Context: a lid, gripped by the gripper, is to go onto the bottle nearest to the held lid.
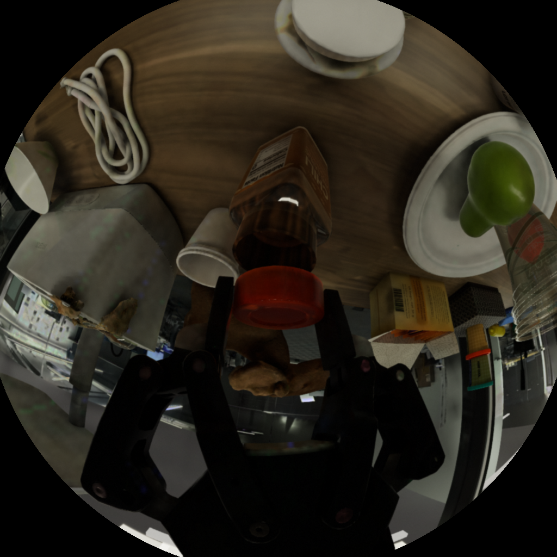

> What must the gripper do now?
Tilt the lid's rear end 7° left, pivoting on its leading end. Move the lid 4.8 mm left and 18.6 mm to the near side. Then slide it straight on.
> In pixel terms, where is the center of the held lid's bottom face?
[279, 289]
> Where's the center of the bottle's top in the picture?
[273, 258]
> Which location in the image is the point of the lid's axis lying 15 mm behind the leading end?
[278, 317]
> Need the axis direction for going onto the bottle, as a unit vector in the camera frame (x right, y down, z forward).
[0.13, -0.85, 0.51]
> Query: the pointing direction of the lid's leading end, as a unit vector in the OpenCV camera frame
[0.02, -0.87, 0.49]
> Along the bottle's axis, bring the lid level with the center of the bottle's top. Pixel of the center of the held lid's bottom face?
[280, 281]
